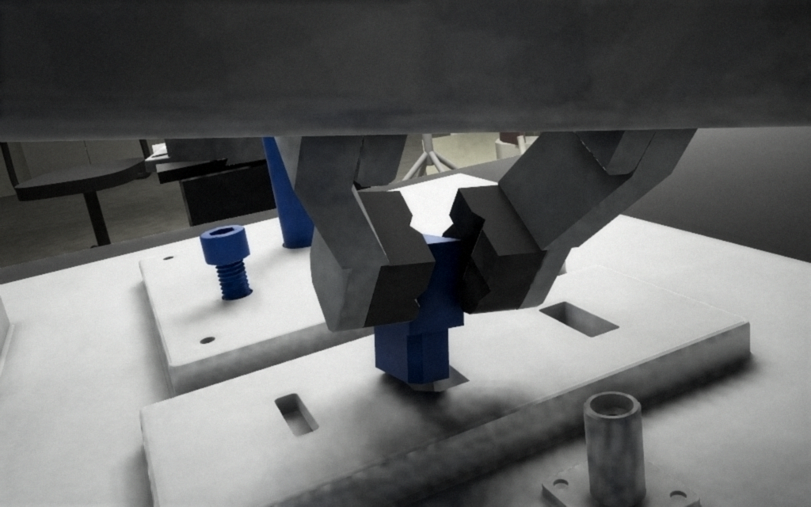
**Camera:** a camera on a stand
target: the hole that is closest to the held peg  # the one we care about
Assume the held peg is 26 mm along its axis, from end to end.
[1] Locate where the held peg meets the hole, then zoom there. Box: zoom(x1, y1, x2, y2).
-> zoom(310, 270, 500, 460)
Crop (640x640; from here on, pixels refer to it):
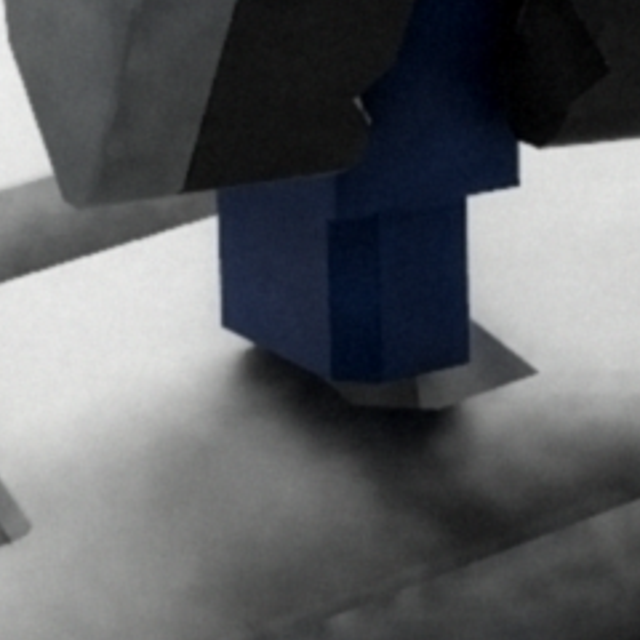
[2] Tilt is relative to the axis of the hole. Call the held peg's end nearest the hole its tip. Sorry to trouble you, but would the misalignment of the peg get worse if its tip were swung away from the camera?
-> No
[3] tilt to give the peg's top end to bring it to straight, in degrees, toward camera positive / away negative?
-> +9°
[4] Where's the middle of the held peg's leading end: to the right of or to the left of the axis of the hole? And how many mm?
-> Left, 3 mm
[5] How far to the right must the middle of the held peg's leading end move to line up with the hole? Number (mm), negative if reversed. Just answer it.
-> 3
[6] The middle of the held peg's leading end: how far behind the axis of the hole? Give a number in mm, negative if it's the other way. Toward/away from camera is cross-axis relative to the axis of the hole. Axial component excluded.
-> -3
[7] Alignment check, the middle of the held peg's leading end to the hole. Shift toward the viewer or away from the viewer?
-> Away
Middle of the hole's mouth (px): [389, 338]
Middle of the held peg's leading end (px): [333, 340]
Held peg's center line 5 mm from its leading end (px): [331, 257]
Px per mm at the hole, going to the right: 16.7
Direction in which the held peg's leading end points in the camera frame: [0.03, 0.99, 0.14]
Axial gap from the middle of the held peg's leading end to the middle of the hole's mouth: 2 mm
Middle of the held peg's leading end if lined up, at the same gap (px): [385, 307]
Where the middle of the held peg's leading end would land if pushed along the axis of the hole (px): [338, 372]
